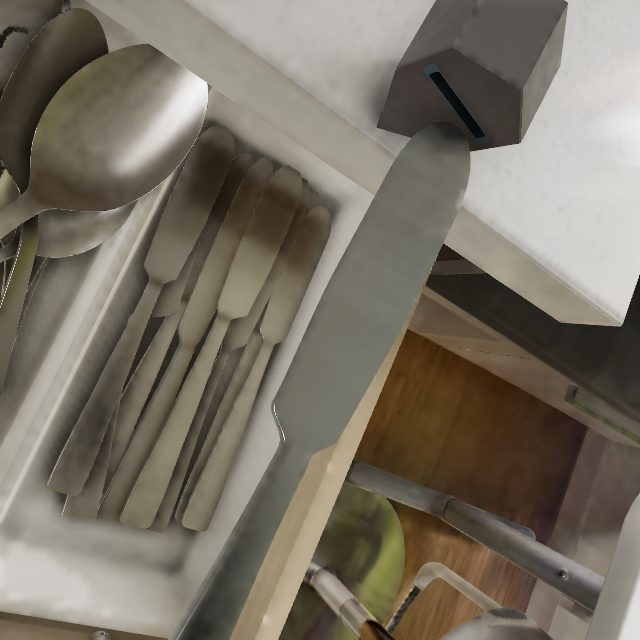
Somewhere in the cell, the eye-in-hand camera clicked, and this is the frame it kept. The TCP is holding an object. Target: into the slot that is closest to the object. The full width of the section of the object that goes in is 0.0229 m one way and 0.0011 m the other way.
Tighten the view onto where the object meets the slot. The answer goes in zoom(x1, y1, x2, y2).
zoom(260, 0, 640, 380)
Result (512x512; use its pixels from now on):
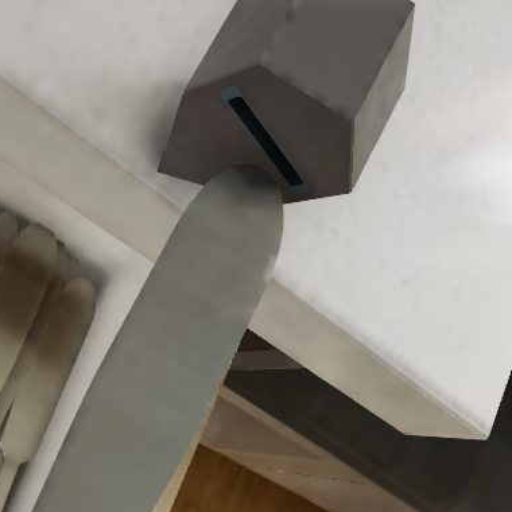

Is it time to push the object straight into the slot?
No. Tilt the object's tail end 3° further from the camera, pivoting on its leading end. Roll it 17° clockwise, as seen from its tail end. Move the object 3 mm to the left. Then guide it straight in.

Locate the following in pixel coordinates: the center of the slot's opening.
[267, 143]

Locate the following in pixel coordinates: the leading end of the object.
[266, 171]

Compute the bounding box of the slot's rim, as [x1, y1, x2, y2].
[226, 95, 305, 186]

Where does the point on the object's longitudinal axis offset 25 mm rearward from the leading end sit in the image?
[217, 266]

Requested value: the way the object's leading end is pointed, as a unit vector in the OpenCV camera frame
[0.46, -0.85, 0.25]

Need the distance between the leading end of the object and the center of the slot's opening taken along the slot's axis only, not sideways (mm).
6

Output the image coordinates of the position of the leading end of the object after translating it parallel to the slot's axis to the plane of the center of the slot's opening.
[278, 148]

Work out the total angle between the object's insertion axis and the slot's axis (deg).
3
